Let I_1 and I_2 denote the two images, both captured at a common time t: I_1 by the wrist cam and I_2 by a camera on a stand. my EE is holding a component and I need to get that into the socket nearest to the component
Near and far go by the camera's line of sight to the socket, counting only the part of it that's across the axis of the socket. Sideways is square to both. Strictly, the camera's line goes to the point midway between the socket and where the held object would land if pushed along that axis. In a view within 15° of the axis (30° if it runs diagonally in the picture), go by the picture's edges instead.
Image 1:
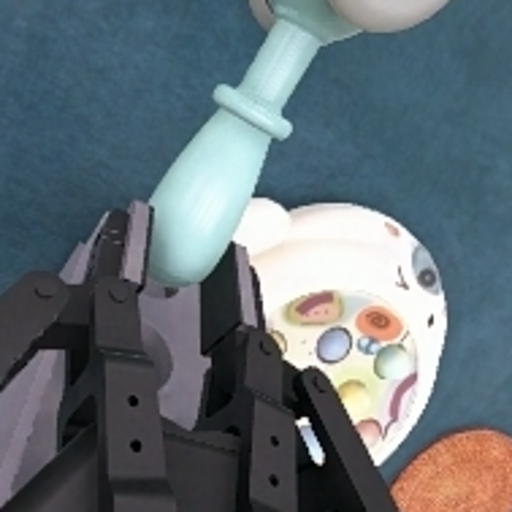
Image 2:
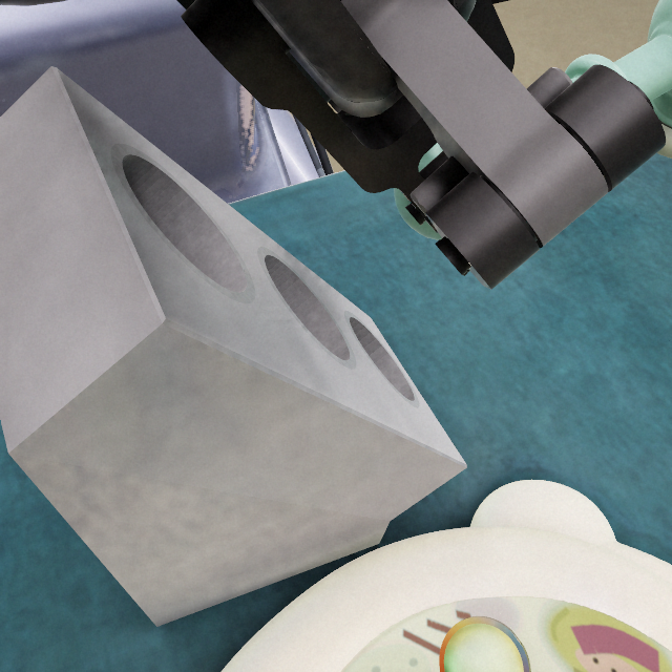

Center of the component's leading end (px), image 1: (155, 280)
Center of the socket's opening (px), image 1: (135, 353)
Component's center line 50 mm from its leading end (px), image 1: (227, 158)
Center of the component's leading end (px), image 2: (401, 213)
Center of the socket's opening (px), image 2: (308, 307)
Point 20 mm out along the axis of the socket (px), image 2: (367, 259)
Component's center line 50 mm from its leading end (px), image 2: (552, 128)
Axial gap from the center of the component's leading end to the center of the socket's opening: 34 mm
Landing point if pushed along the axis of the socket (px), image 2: (306, 290)
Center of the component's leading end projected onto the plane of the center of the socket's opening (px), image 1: (116, 327)

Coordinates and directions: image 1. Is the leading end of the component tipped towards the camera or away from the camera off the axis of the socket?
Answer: Towards

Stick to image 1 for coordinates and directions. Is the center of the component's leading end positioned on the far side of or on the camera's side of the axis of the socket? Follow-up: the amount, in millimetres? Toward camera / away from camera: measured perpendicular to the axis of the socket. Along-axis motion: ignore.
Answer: Far side, 3 mm

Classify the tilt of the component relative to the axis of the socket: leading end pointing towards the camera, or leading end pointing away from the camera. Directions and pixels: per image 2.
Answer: Towards
